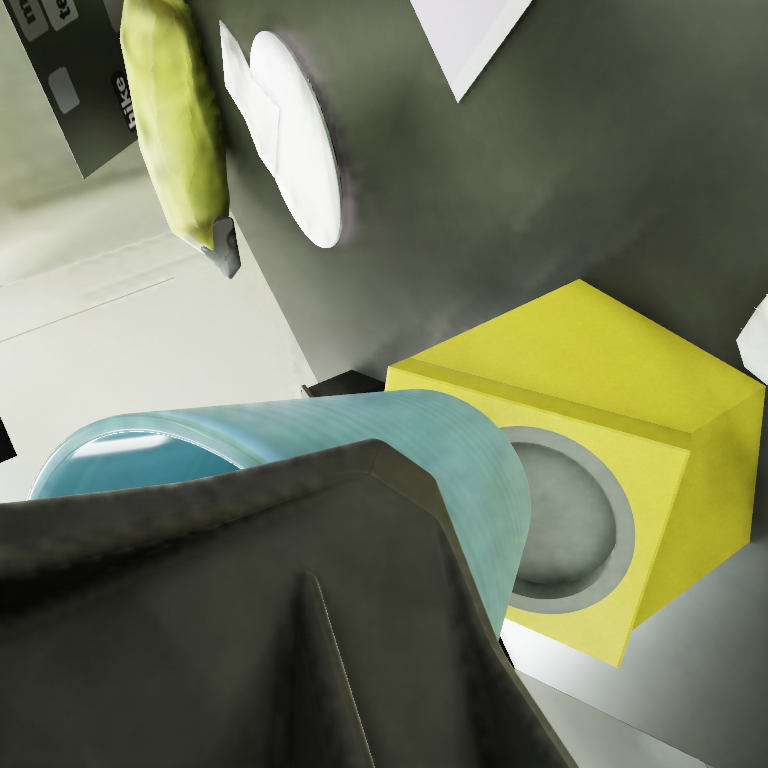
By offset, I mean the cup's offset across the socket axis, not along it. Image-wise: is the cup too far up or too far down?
Too far up
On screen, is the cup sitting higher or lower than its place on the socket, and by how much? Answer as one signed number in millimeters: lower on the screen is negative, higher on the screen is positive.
+32.0 mm
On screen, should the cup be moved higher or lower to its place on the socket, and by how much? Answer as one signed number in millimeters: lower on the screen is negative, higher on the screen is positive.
-32.0 mm
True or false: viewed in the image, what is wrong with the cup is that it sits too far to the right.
False
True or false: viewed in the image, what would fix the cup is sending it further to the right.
True
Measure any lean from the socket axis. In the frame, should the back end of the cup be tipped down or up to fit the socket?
down
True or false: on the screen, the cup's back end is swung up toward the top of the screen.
True
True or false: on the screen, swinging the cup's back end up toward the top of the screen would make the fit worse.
True
